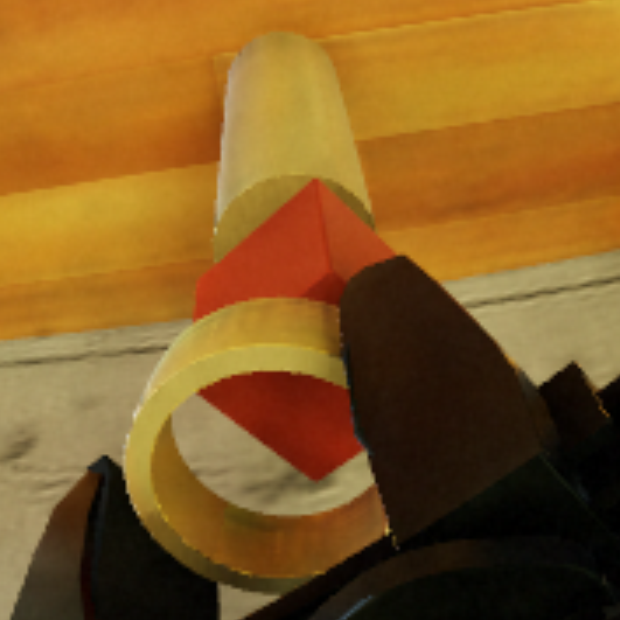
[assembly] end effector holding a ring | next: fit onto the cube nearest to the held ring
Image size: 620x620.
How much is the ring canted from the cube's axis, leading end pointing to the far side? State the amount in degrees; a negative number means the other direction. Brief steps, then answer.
If it were straight, the ring would be seen about 41° from end-on
It's seen about 32° from end-on
Its back end leans 41 - 32 = 9° to the near side, so its leading end points to the far side
Answer: +9
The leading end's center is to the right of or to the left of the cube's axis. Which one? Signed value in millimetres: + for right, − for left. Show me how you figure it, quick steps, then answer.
Leading end at (284, 424), cube at (323, 388)
Gap along the axis ≈ 5.8 mm
Pushed straight on, it lands at (283, 399)
Its miss has a component of 40.3 px left
Scale that way ≈ 6.67 px/mm
Offset = 40.3 / 6.67 = 6.0 mm
Answer: -6.0
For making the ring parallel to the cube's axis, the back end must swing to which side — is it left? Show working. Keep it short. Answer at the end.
Leading end at (284, 424)
10 mm back along its center line: (279, 462)
If it were straight, that would be at (286, 471)
The difference has a component of 6.1 px left
At about 7.37 px/mm, that's 6.1 / 7.37 = 0.8 mm
Its back end leans asin(0.8 / 10) = 5° that way, so its leading end points right
Answer: no
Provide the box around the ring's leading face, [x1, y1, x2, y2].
[147, 296, 425, 534]
